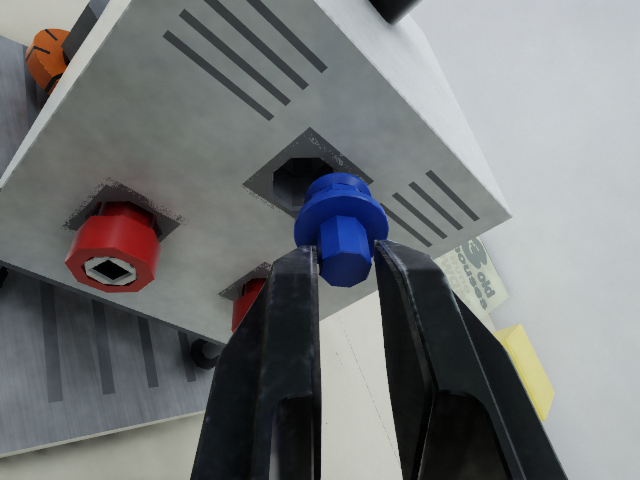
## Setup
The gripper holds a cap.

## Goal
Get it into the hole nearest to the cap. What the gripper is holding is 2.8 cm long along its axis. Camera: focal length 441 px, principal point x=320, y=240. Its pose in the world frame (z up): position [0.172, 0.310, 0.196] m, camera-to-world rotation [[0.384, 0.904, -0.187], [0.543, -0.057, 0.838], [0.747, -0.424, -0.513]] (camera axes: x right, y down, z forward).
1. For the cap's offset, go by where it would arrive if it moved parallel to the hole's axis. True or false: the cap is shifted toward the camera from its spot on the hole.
True
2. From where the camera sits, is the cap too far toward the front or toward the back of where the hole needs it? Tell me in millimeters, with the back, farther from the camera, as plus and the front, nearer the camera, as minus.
-3.6 mm
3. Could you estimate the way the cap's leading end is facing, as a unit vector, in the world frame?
[-0.74, 0.66, -0.14]
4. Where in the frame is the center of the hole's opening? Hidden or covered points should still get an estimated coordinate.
x=304, y=184
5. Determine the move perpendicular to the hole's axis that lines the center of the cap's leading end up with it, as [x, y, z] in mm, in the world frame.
[-0.8, -2.2, -9.0]
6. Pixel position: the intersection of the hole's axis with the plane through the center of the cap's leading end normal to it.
x=306, y=210
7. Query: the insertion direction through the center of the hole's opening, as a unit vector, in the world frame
[-0.83, 0.55, -0.06]
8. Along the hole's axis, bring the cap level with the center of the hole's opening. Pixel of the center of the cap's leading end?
x=333, y=171
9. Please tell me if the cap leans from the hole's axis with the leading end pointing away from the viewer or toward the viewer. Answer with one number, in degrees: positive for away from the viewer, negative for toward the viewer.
9
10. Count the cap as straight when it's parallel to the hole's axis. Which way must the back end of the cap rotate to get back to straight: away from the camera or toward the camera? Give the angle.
Away from the camera, 9°
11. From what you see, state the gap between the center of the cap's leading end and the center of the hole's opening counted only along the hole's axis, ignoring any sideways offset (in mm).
10.4 mm
